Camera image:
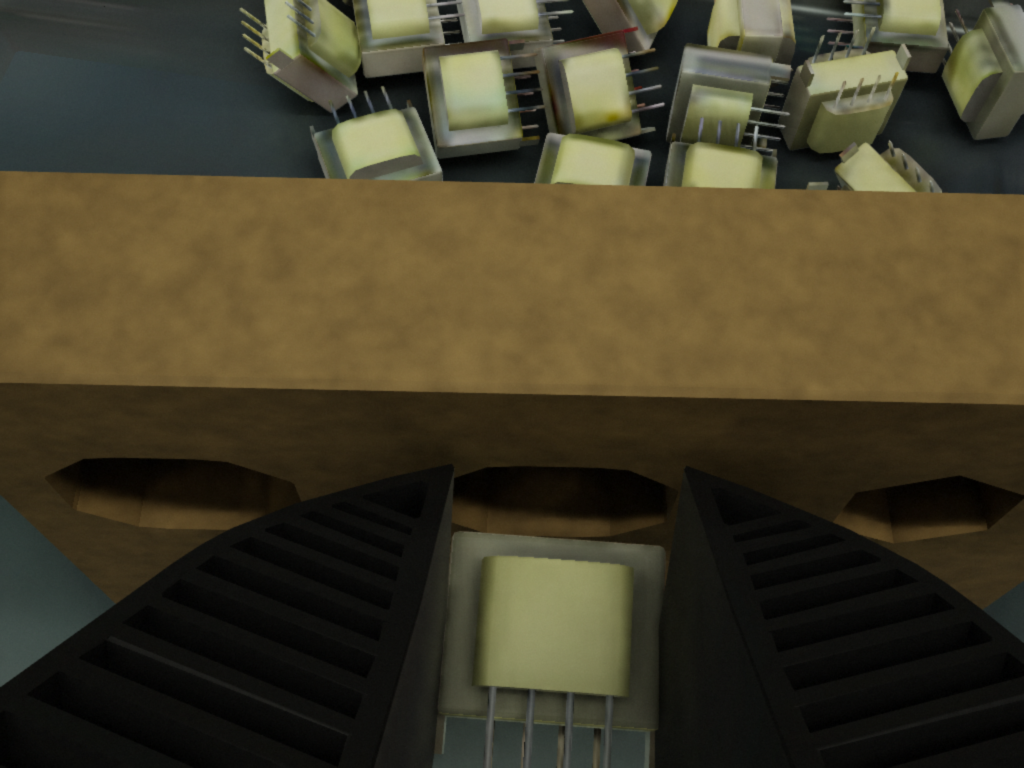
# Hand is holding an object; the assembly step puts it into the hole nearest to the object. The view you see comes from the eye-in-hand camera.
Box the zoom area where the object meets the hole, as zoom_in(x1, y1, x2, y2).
zoom_in(440, 358, 850, 768)
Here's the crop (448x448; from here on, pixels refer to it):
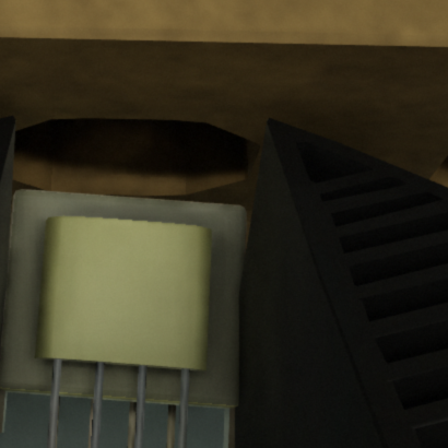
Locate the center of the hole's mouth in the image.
(123, 159)
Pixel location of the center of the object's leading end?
(128, 203)
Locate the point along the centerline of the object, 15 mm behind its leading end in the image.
(116, 405)
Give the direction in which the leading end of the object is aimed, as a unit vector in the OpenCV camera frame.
[0.07, -0.95, 0.30]
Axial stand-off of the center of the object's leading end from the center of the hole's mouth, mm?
3.5 mm
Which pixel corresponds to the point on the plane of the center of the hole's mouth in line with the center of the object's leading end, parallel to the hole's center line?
(128, 160)
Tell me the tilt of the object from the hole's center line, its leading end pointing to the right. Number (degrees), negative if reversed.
3.6
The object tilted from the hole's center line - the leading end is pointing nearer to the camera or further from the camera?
nearer
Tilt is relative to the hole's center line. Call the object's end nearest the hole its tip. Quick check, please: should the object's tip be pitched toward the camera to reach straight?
No
